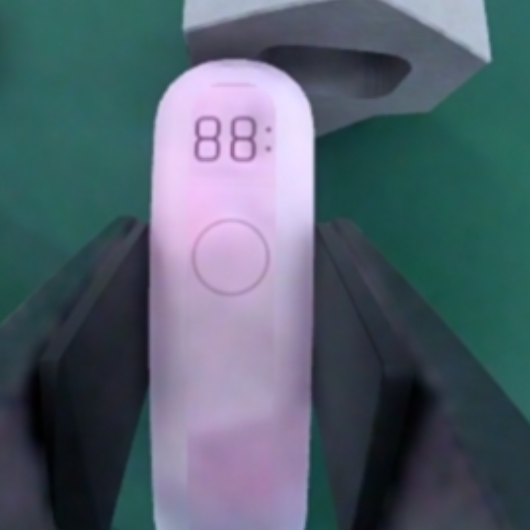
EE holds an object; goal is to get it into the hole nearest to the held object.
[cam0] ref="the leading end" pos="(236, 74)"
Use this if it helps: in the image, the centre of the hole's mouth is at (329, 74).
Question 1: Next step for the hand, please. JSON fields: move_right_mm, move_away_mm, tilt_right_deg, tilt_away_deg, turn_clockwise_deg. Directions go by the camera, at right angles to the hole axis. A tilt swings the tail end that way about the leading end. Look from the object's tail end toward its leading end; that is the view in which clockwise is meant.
{"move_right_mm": 19.5, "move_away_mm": 3.8, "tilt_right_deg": -1, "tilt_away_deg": 2, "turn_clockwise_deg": 1}
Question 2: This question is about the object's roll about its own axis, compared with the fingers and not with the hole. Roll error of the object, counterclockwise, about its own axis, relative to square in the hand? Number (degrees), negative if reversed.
0
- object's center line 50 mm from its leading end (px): (231, 316)
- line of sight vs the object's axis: 64°
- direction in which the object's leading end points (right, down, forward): [0.01, -1.00, -0.07]
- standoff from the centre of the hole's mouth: 2.1 mm
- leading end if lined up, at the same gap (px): (329, 83)
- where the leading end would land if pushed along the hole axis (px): (236, 65)
